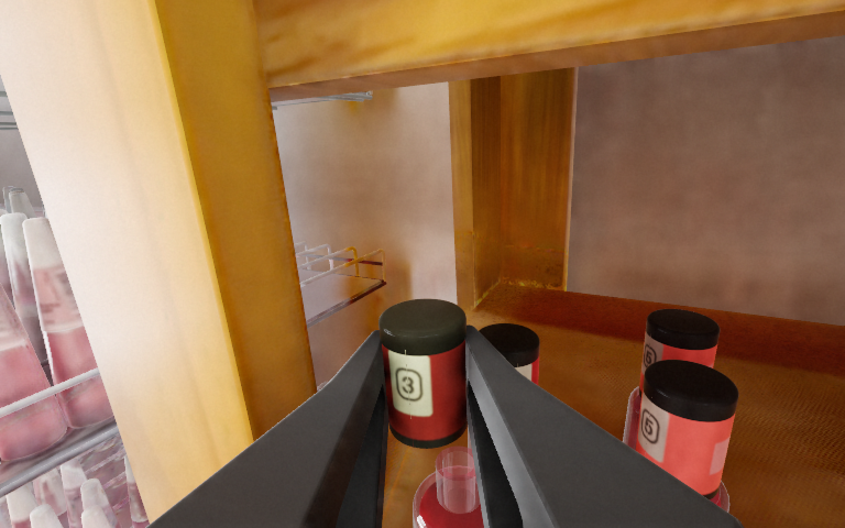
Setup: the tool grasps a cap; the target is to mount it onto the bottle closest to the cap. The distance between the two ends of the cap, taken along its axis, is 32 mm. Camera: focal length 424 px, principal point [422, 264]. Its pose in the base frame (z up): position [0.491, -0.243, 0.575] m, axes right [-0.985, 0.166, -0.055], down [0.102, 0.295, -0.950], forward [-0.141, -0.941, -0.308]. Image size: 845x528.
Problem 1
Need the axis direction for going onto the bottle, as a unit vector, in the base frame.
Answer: [0.00, 0.00, -1.00]

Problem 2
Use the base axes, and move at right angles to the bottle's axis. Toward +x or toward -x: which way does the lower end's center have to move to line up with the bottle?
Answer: -x

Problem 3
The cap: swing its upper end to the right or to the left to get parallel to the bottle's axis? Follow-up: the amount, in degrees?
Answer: 0.0°

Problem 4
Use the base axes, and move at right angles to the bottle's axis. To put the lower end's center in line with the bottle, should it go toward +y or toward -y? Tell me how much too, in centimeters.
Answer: 0.24 cm +y

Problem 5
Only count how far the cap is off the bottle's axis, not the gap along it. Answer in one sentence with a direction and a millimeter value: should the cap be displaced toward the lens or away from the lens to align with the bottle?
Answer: It should be displaced 1.1 mm toward the lens.

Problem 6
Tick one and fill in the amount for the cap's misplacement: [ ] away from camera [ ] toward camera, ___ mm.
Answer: Away from camera, 1.1 mm

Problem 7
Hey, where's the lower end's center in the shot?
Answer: [428, 420]

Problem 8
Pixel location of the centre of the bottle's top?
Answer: [458, 462]

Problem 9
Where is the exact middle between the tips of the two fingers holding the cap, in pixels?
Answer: [424, 345]

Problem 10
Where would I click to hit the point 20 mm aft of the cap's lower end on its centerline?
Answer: [424, 355]

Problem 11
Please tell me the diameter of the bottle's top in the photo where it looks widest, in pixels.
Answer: 47

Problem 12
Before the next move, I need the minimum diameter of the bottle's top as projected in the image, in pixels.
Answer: 35

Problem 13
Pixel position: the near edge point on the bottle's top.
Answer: [460, 481]

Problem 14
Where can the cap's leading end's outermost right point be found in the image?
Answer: [468, 418]

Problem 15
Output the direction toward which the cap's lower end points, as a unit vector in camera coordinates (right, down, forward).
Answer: [0.05, 0.95, 0.31]

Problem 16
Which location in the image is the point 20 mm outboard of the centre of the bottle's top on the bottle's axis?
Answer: [456, 402]

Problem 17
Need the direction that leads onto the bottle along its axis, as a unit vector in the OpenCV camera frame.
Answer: [0.05, 0.95, 0.31]

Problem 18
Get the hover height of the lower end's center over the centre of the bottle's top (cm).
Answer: 1.38

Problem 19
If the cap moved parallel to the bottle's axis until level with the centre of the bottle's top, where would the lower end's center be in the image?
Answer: [430, 460]
